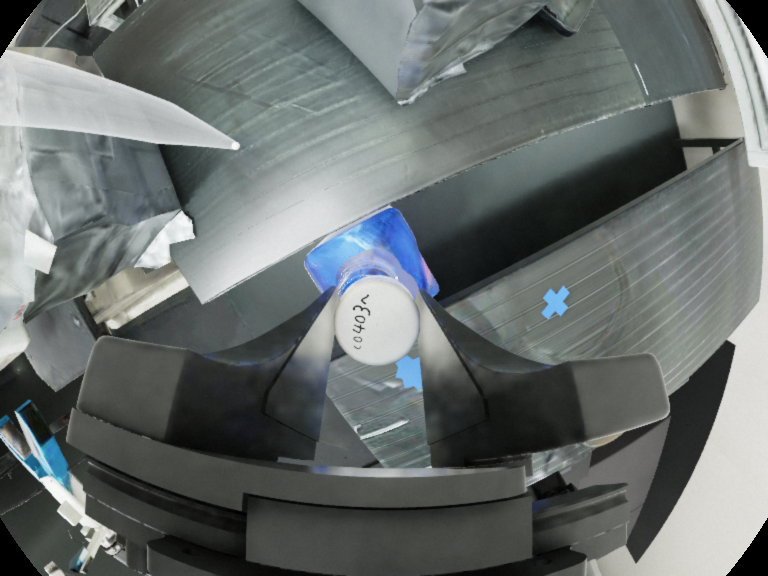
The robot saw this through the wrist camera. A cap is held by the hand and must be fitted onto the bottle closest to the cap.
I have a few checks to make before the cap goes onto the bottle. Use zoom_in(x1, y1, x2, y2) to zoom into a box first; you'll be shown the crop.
zoom_in(280, 210, 450, 380)
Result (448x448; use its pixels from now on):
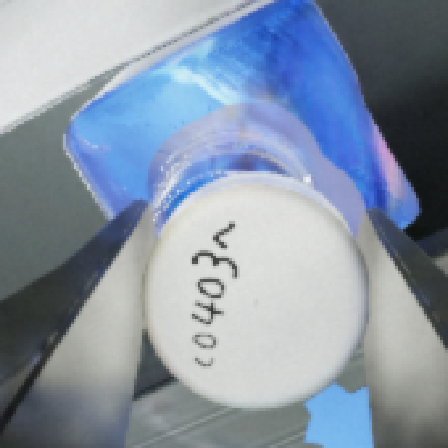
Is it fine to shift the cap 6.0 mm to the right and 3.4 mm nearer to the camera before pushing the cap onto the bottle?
Not yet. That move goes the wrong way. Tilt the cap's rear end 13° further from the camera, pivoting on its leading end. Move the cap 6.0 mm to the left and 3.4 mm nearer to the camera. Then push it straight on.
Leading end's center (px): (256, 275)
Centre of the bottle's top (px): (226, 248)
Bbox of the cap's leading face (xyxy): [152, 171, 359, 374]
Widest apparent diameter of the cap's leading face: 206 px
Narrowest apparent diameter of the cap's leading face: 201 px
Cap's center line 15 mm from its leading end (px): (256, 289)
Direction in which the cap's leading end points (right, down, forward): [-0.02, -0.09, 1.00]
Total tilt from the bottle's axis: 13°
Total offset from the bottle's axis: 6.9 mm
